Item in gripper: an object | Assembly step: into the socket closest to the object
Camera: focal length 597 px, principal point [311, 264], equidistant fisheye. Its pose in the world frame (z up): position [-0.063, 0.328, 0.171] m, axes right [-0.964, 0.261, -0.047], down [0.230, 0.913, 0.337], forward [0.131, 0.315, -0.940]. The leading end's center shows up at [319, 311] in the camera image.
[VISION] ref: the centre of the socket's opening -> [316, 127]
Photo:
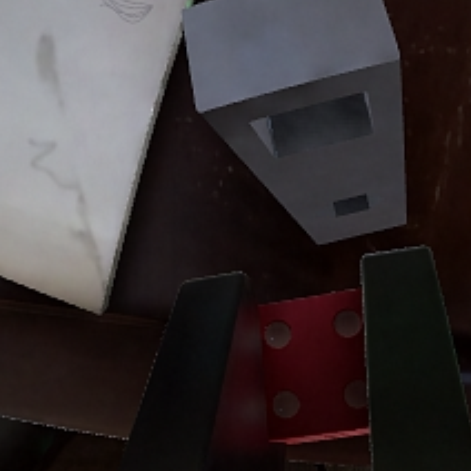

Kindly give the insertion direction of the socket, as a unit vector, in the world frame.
[0.00, -0.88, -0.47]

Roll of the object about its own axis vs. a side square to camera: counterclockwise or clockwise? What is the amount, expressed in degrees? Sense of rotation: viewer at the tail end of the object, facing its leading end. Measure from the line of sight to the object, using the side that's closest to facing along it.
counterclockwise, 8°

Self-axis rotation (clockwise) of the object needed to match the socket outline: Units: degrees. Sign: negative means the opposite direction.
-1

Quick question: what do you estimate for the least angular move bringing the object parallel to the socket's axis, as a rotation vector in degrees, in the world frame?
[-10, -1, 3]

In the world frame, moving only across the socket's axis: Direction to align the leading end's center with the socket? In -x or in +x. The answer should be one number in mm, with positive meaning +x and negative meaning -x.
-4

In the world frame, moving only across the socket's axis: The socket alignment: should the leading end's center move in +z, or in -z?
-z

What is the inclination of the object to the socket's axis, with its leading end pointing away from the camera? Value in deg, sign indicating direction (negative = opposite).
10

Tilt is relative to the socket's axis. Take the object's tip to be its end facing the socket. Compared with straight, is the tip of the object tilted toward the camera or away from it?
The tip is tilted 10° away from the camera.

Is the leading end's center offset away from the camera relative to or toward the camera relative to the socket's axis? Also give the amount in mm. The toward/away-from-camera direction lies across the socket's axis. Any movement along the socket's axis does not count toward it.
toward, 8 mm

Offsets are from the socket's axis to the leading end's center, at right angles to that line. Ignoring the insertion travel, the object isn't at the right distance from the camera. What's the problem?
It's too close to the camera.

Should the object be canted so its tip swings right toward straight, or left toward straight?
Left

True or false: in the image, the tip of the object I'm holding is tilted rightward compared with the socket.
True

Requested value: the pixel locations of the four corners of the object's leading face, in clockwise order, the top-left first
[241, 306], [376, 284], [384, 315], [273, 333]

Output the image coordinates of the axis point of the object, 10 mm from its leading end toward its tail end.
[330, 395]

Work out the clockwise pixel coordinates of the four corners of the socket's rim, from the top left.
[248, 122], [367, 91], [374, 133], [275, 158]

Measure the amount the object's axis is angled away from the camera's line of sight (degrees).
76°

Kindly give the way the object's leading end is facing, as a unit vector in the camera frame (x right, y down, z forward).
[-0.12, -0.94, 0.33]

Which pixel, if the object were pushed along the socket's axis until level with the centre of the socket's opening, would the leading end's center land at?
[276, 111]

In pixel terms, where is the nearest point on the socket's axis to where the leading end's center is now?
[358, 308]
